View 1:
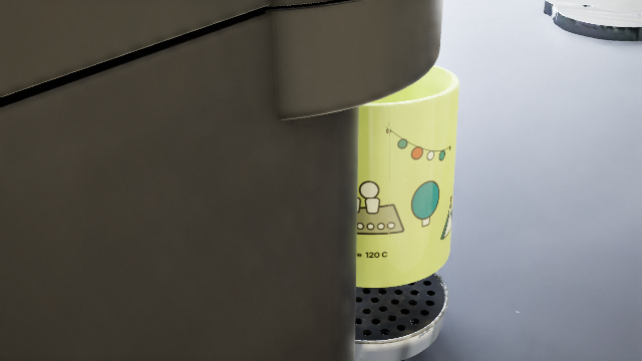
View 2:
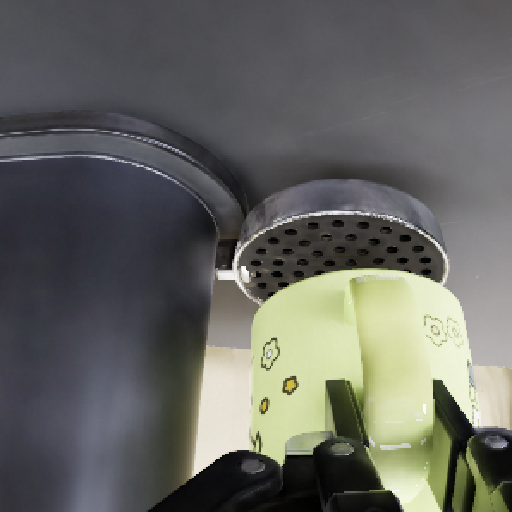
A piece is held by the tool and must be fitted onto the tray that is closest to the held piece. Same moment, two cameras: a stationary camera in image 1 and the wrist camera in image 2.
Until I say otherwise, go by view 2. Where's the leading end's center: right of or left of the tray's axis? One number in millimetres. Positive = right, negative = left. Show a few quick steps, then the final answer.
Leading end at (357, 326), tray at (332, 275)
Gap along the axis ≈ 23.4 mm
Pushed straight on, it lands at (357, 275)
Its miss has a component of 25.2 px right
Scale that way ≈ 2.42 px/mm
Offset = 25.2 / 2.42 = 10.4 mm
Answer: +10.4

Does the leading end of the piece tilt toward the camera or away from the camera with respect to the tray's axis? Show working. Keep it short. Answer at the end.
Leading end at (357, 326)
30 mm back along its center line: (362, 397)
If it were straight, that would be at (357, 399)
The difference has a component of 1.8 px toward the camera
At about 0.84 px/mm, that's 1.8 / 0.84 = 2.1 mm
Its back end leans asin(2.1 / 30) = 4° that way, so its leading end points away from the camera
Answer: away

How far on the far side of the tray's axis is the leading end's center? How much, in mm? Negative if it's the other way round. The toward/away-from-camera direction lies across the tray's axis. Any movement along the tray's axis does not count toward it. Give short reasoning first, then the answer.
View 2: leading end at (357, 326), tray at (332, 275)
View 1: leading end at (372, 248), tray at (363, 293)
Let g be the gap along the axis, d the offset away from view 2's camera, and s the offset to the right in view 2
s ≈ 10.4 mm
In view 2 it looks 19.9 mm out along the axis: 0.87 g + 0.49 d - 0.01 s = 19.9
In view 1 it looks 4.6 mm across the axis (right is positive): 0.86 d + 0.51 s = 4.6
Solving: g = 23.5 mm, d = -0.8 mm
Answer: -0.8

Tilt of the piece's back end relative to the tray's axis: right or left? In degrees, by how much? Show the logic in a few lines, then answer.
Leading end at (357, 326)
30 mm back along its center line: (362, 397)
If it were straight, that would be at (357, 399)
The difference has a component of 5.0 px right
At about 2.67 px/mm, that's 5.0 / 2.67 = 1.9 mm
Its back end leans asin(1.9 / 30) = 4° that way, so its leading end points left
Answer: right, 4°
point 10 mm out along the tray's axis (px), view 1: (363, 278)
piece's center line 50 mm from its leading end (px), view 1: (372, 164)
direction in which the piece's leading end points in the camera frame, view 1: [0.03, 0.92, 0.40]
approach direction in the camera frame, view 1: [0.01, 0.88, 0.48]
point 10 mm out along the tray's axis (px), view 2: (331, 297)
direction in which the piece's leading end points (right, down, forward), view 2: [0.00, -0.86, 0.51]
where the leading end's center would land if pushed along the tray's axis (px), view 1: (371, 283)
